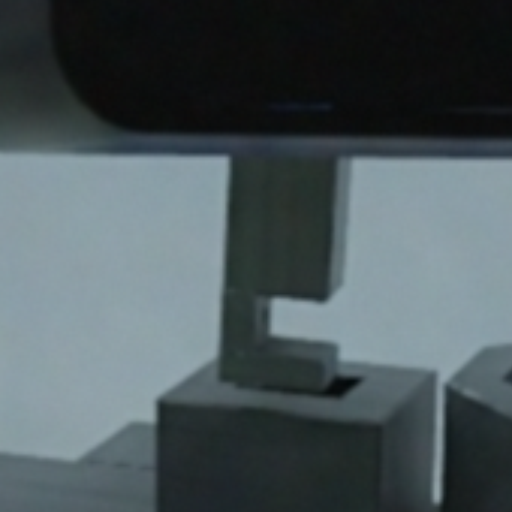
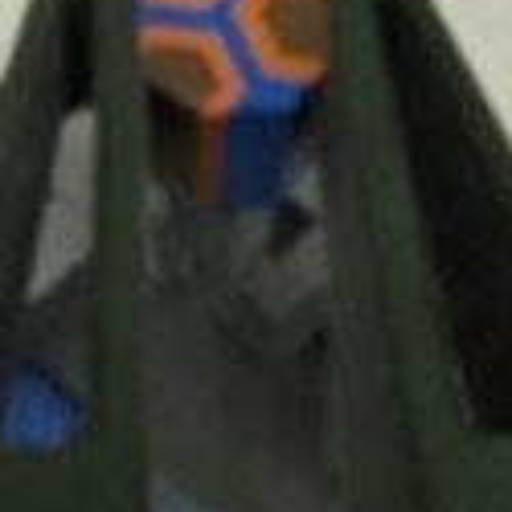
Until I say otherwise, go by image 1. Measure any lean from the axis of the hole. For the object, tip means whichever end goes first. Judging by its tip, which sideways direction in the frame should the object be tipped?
Right

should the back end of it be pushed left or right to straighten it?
left

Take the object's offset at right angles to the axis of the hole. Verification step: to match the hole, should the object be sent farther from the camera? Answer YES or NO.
YES

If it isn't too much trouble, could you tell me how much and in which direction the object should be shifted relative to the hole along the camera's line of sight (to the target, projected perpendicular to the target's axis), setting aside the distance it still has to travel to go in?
8.7 mm away from the camera

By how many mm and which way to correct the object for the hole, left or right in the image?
1.7 mm right
